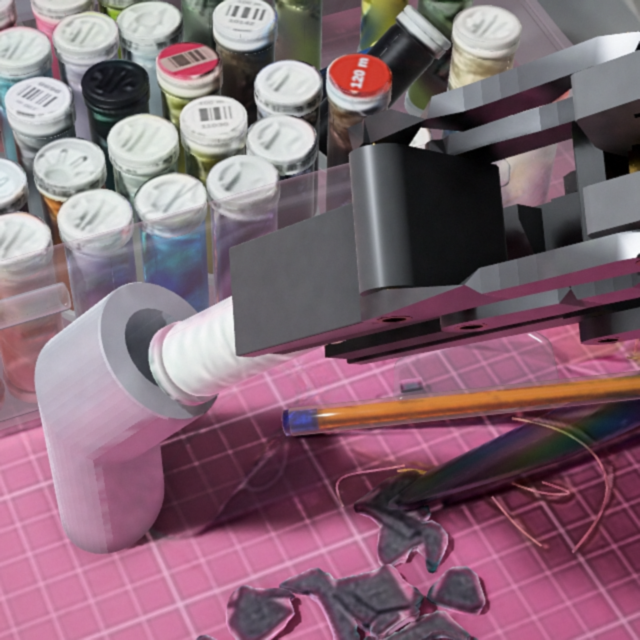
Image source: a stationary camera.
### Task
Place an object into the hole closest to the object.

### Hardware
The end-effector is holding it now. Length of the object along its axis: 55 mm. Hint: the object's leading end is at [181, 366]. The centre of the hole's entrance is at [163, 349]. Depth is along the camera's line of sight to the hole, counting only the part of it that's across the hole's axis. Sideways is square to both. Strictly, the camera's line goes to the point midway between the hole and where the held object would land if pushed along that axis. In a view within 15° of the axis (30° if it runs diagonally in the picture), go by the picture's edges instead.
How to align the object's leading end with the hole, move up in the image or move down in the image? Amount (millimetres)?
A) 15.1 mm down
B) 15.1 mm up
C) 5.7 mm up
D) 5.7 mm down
C
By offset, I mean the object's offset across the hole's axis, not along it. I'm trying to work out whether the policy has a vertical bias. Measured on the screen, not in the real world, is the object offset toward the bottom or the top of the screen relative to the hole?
Bottom
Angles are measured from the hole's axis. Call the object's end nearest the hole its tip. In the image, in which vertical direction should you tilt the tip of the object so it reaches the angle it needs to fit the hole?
Down
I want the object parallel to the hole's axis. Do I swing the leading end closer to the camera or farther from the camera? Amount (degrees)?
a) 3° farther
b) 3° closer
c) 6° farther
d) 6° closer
d
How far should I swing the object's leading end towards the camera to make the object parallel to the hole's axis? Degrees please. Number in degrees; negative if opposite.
6
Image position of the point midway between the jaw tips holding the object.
[307, 305]
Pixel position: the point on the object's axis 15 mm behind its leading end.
[220, 345]
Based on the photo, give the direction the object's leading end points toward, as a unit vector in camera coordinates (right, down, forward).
[-0.65, 0.33, 0.69]
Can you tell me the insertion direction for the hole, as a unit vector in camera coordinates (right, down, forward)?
[-0.66, 0.43, 0.62]
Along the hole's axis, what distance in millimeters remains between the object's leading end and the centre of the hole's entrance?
3.2 mm
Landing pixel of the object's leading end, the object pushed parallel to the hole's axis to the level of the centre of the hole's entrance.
[173, 371]
